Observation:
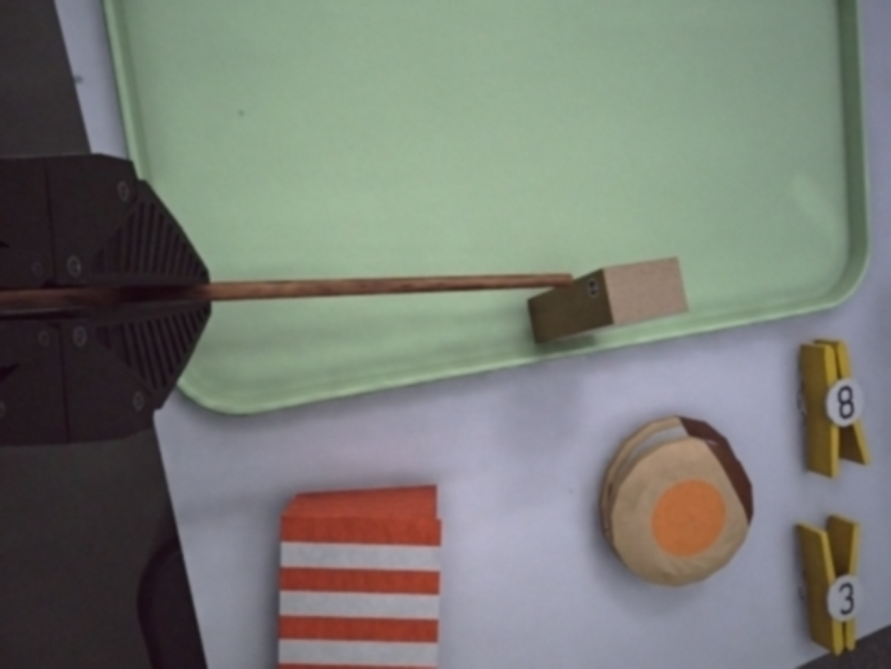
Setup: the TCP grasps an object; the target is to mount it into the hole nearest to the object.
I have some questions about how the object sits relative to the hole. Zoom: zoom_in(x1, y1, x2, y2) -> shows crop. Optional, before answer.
zoom_in(480, 180, 620, 320)
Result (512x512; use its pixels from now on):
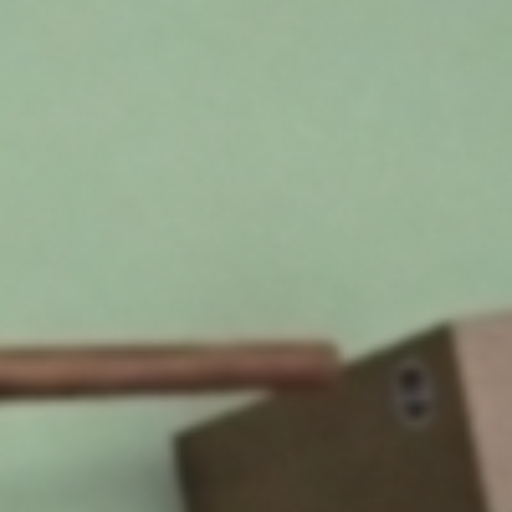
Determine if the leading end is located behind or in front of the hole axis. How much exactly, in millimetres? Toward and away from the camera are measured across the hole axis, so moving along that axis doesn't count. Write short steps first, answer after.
Leading end at x=333, y=364, hole at x=413, y=393
Gap along the axis ≈ 13.7 mm
Pushed straight in, it lands at x=450, y=347
Its miss has a component of 43.2 px toward the viewer
Scale that way ≈ 5.01 px/mm
Offset = 43.2 / 5.01 = 8.6 mm
Answer: in front, 8.6 mm
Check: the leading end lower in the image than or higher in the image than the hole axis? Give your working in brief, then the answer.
Leading end at x=333, y=364, hole at x=413, y=393
Gap along the axis ≈ 13.7 mm
Pushed straight in, it lands at x=450, y=347
Its miss has a component of 40.7 px toward the top of the picture
Scale that way ≈ 9.46 px/mm
Offset = 40.7 / 9.46 = 4.3 mm
Answer: higher
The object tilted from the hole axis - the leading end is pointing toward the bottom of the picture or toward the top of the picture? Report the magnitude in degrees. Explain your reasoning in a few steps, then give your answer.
Leading end at x=333, y=364
30 mm back along its center line: x=60, y=373
If it were straight, that would be at x=61, y=403
The difference has a component of 30.1 px toward the top of the picture
At about 10.16 px/mm, that's 30.1 / 10.16 = 3.0 mm
Its back end leans asin(3.0 / 30) = 6° that way, so its leading end points toward the bottom of the picture
Answer: down, 6 degrees
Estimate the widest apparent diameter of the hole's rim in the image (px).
57 px
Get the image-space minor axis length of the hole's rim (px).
30 px
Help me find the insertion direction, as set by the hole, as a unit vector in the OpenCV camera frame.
[0.94, -0.15, 0.30]
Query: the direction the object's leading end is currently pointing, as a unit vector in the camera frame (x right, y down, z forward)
[0.95, -0.06, 0.32]
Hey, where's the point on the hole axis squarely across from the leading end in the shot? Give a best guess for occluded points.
x=299, y=411
